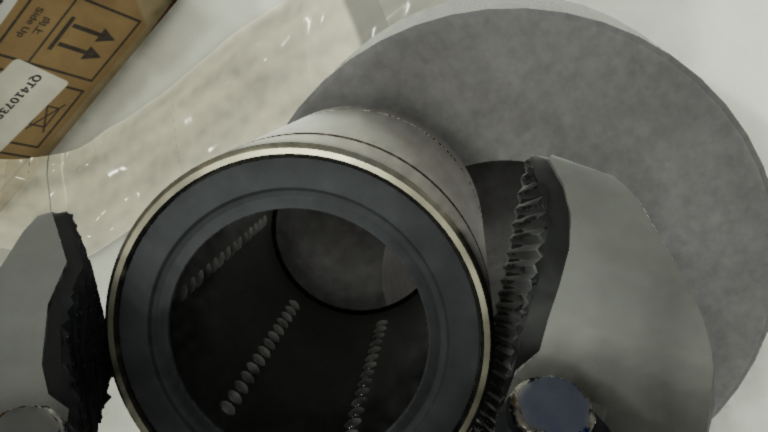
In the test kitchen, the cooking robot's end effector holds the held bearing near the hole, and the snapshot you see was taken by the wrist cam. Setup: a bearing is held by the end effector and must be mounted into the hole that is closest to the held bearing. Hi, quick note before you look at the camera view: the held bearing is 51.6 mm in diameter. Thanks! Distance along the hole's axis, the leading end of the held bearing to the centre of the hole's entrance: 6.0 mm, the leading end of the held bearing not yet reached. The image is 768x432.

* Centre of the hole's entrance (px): [503, 279]
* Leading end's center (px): [358, 229]
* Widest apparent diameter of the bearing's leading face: 247 px
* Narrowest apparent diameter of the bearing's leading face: 238 px
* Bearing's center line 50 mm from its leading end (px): [319, 297]
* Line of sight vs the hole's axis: 23°
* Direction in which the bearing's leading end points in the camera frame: [0.09, -0.19, 0.98]
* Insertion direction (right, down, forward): [0.11, -0.32, 0.94]
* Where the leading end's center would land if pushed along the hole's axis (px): [362, 220]

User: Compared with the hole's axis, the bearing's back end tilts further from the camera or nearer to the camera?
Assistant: Nearer

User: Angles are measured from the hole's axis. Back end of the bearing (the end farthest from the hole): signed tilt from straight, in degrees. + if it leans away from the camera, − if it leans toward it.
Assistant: -8°

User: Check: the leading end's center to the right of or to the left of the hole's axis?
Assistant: Left

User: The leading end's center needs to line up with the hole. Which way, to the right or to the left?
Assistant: Right

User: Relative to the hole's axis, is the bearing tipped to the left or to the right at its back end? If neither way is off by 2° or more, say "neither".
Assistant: neither

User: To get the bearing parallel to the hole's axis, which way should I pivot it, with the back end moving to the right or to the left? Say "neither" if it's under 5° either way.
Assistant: neither

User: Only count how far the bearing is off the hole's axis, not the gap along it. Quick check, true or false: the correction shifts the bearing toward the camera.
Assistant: False

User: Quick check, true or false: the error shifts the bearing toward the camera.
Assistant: True
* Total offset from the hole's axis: 33.2 mm
